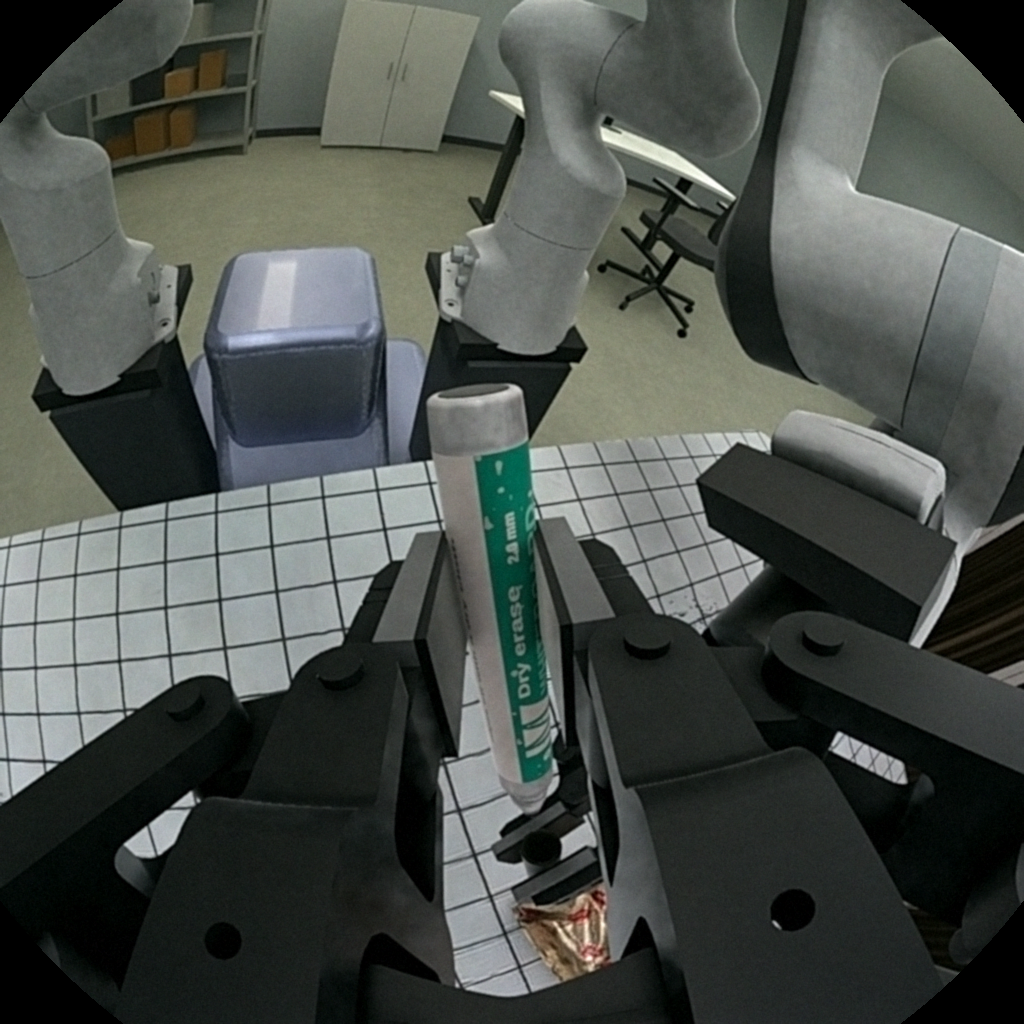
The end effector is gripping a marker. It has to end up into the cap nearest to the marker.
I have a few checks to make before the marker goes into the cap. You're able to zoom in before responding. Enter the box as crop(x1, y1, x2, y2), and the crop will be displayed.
crop(490, 770, 610, 890)
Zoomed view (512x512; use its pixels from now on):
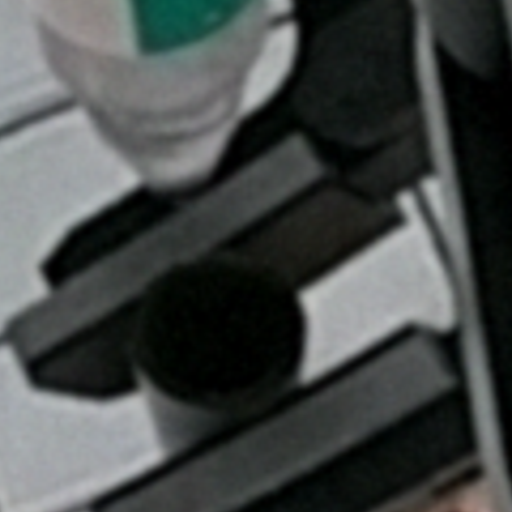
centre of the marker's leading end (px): (179, 196)
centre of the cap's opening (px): (217, 328)
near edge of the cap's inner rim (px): (224, 392)
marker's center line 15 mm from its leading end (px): (166, 111)
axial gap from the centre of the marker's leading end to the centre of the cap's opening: 26.7 mm
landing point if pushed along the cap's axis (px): (191, 308)
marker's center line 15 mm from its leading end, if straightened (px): (170, 117)
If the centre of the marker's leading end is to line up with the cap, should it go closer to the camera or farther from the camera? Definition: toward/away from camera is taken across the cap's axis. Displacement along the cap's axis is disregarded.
closer
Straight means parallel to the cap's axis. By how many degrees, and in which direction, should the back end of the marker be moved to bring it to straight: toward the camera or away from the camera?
2.0°, toward the camera
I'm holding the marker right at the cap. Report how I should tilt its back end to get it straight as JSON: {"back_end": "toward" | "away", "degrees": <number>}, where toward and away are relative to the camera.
{"back_end": "toward", "degrees": 2.0}
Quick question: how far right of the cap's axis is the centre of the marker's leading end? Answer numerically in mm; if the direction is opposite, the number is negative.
-2.1
